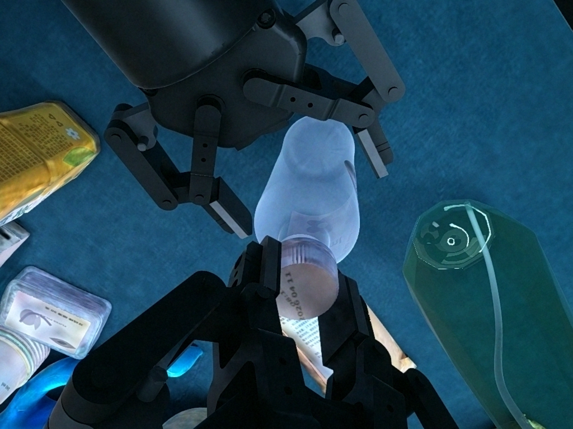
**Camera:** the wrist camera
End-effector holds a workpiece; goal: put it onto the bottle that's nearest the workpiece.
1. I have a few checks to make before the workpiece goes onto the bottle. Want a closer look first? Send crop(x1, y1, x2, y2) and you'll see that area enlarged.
crop(260, 180, 370, 290)
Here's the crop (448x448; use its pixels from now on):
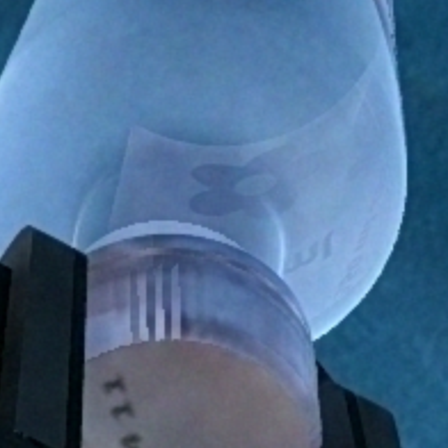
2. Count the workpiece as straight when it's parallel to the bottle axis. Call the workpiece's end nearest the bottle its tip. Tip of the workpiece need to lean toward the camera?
No
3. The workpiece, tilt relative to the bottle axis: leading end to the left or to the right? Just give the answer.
Left
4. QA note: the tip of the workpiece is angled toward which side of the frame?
Left
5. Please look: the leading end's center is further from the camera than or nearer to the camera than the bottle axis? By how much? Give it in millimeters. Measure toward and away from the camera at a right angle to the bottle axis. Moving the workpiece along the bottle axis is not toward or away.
Further, 2 mm
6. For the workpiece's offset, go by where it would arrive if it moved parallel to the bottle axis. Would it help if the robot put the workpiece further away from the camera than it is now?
No
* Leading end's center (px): (163,360)
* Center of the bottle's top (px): (167,318)
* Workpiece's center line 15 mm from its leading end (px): (170,443)
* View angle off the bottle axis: 31°
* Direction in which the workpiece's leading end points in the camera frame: [-0.02, -0.46, 0.89]
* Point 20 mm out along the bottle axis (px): (157,417)
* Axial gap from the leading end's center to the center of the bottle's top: 6 mm
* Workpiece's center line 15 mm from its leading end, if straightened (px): (155,437)
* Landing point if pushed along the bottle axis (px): (166,333)
